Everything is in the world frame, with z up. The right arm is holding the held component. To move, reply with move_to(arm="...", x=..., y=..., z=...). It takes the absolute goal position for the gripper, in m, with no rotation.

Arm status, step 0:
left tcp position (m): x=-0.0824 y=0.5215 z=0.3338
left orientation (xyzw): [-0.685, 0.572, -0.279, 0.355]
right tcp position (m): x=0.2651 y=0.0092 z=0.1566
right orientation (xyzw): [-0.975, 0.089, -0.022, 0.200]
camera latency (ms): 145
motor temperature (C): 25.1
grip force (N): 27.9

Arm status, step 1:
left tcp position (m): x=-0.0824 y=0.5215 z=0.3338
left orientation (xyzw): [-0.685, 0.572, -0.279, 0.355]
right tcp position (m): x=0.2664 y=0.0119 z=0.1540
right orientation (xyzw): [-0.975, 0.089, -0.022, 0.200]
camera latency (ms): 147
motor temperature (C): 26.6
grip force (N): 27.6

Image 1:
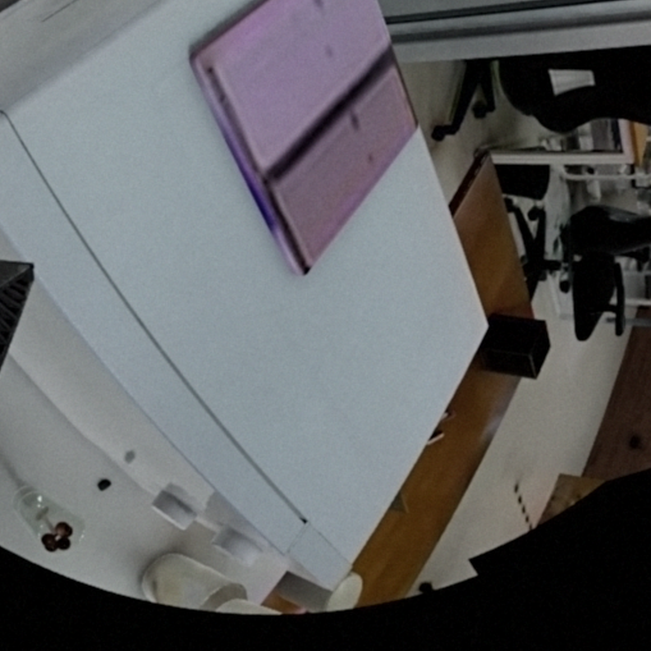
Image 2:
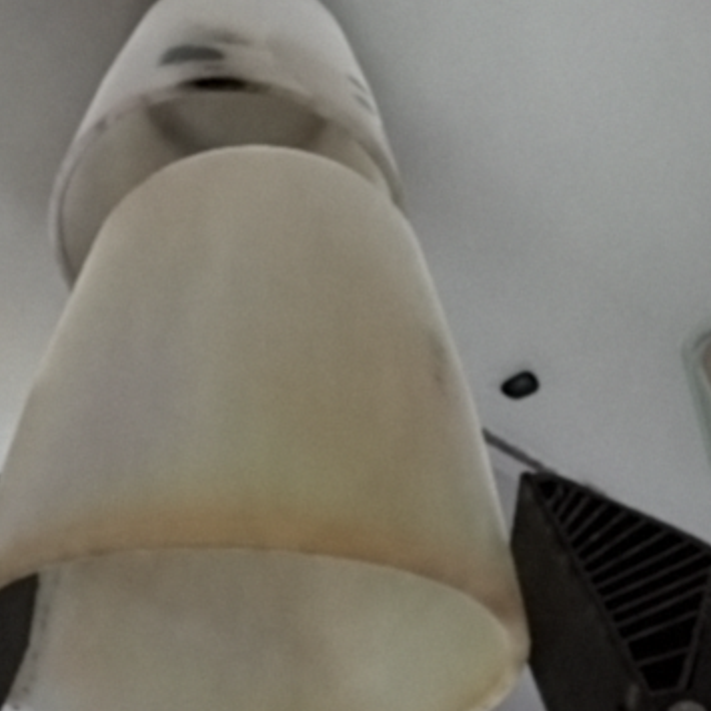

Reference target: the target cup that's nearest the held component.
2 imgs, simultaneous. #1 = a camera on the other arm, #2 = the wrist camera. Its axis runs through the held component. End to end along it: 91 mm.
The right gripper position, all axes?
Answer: x=0.2664 y=0.0119 z=0.1540
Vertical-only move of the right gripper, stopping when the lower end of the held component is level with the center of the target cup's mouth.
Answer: move_to(arm="right", x=0.2664, y=0.0119, z=0.1391)
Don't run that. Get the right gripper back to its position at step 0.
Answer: move_to(arm="right", x=0.2651, y=0.0092, z=0.1566)
